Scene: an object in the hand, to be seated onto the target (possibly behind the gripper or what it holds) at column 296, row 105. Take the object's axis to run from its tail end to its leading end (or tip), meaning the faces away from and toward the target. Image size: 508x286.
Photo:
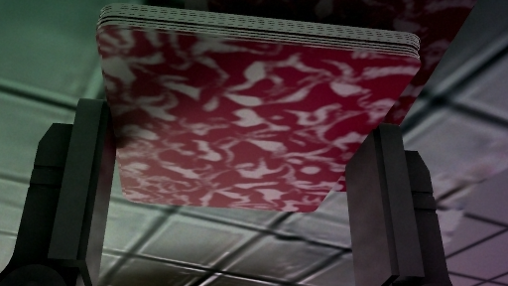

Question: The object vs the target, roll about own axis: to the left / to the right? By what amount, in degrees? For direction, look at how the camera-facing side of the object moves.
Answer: 1 degree right
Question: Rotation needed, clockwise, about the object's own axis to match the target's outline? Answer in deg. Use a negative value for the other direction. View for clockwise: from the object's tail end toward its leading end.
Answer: -1
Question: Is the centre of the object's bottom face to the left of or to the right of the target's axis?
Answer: Left
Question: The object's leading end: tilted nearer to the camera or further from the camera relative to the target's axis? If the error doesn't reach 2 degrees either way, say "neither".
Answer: Nearer
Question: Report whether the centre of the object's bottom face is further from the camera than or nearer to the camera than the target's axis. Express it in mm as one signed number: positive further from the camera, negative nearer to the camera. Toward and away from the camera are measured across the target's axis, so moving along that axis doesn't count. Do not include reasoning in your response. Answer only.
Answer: -1.7
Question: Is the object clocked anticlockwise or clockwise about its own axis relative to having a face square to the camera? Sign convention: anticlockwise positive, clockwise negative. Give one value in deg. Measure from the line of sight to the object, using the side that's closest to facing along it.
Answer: -6
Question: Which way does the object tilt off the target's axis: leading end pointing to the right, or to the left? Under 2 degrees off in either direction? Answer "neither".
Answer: neither
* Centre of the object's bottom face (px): (237, 130)
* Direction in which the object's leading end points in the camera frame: [0.01, -0.90, 0.43]
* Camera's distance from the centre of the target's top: 14.6 cm
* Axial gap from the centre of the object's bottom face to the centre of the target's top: 8.2 mm
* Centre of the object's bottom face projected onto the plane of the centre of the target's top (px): (238, 102)
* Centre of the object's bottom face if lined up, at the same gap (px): (297, 133)
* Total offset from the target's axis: 14.6 mm
